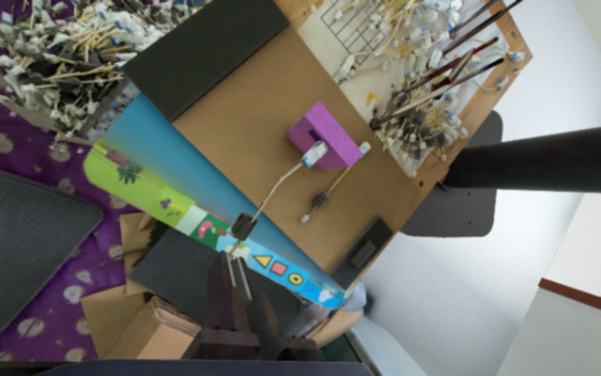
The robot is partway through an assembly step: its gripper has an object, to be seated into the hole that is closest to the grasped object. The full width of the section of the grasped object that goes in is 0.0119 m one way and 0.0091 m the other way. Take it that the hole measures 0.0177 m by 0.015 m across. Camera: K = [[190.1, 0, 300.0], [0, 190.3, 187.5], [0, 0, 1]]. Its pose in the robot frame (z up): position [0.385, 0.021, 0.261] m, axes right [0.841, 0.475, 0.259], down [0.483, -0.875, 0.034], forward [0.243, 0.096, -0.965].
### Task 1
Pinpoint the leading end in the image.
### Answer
(323, 144)
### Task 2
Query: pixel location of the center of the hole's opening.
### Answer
(315, 137)
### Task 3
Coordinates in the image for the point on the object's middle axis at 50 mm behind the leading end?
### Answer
(289, 181)
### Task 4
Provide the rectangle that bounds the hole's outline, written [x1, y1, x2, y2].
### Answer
[307, 128, 324, 144]
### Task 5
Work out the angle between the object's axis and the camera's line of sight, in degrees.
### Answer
66.5°
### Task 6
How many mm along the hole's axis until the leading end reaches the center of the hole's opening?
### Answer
2 mm
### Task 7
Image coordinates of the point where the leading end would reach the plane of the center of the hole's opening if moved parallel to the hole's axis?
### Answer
(324, 143)
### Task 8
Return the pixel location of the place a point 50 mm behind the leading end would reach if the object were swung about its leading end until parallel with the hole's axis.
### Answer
(289, 181)
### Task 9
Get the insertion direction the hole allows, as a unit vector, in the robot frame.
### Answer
[0.24, 0.97, 0.00]
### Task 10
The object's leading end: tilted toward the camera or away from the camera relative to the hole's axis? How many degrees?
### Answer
Away, 0.7°
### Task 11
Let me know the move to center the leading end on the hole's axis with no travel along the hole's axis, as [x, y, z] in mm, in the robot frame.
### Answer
[-10.1, 2.5, -6.3]
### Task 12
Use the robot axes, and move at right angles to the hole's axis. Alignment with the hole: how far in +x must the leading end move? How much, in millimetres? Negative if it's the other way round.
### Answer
-10
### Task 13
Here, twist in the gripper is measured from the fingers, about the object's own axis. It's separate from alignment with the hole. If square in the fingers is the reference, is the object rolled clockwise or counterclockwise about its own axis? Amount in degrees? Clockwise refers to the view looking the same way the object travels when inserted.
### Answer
Unclear from this view: probably between 6.0° clockwise and 33.0° counterclockwise. I'd look again from closer, or from another side.
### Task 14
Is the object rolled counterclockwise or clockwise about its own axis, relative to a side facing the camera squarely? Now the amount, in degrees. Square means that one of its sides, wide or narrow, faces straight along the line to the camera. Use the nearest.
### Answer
Can't tell exactly from this view: probably between 49.0° clockwise and 10.0° clockwise. A closer look or another angle would help.
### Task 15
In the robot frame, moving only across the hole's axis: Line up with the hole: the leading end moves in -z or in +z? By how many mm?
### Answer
Can't tell exactly from this view: probably between 13 mm -z and 2 mm -z. I'd look again from closer, or from another side.
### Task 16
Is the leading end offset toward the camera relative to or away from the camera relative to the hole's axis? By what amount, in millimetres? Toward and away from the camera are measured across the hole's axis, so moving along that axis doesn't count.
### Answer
Unclear from this view: somewhere between 12 mm toward and 1 mm toward. A closer look or another angle would help.
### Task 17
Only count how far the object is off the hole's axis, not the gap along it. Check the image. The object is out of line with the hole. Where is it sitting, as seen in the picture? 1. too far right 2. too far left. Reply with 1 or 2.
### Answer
1
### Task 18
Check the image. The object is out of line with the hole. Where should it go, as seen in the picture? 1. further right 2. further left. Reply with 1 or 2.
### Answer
2
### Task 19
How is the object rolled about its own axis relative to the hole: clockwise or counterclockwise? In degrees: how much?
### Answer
Unclear from this view: probably between 32.0° clockwise and 8.0° counterclockwise. I'd look again from closer, or from another side.
